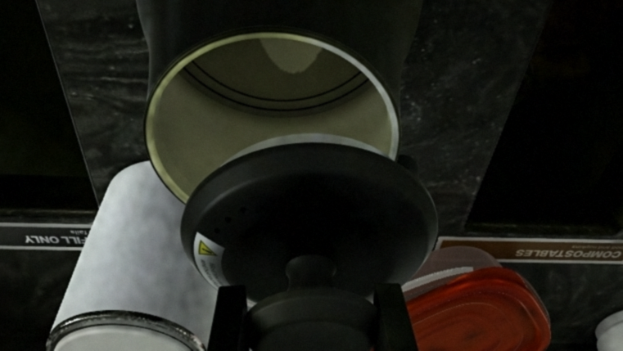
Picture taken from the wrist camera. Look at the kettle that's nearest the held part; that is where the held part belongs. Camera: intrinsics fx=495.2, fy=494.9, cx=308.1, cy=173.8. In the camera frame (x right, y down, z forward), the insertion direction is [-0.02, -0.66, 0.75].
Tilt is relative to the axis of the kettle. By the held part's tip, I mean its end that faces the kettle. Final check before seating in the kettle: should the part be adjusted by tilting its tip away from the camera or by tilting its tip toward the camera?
It should be adjusted by tilting its tip 4° away from the camera.
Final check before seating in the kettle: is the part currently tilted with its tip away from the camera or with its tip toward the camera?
It is tilted with its tip 4° toward the camera.
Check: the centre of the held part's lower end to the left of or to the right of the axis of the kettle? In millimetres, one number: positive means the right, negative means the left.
+11
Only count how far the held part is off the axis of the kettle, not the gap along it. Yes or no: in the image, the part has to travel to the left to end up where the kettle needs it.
Yes
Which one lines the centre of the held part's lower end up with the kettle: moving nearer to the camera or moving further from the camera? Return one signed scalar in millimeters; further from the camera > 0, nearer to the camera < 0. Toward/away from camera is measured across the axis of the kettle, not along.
-20
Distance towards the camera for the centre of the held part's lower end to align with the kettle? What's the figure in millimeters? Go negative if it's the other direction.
+20
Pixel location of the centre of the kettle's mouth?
(273, 149)
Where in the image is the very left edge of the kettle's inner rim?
(152, 148)
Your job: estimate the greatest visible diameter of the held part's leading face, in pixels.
210 px
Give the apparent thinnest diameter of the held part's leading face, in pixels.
138 px
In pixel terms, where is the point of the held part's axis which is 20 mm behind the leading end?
(310, 261)
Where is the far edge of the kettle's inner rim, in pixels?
(275, 230)
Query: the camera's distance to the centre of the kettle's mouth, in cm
15.8 cm
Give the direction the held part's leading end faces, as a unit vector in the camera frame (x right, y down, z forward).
[-0.03, -0.71, 0.71]
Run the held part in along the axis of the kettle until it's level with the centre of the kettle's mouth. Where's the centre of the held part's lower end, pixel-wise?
(308, 194)
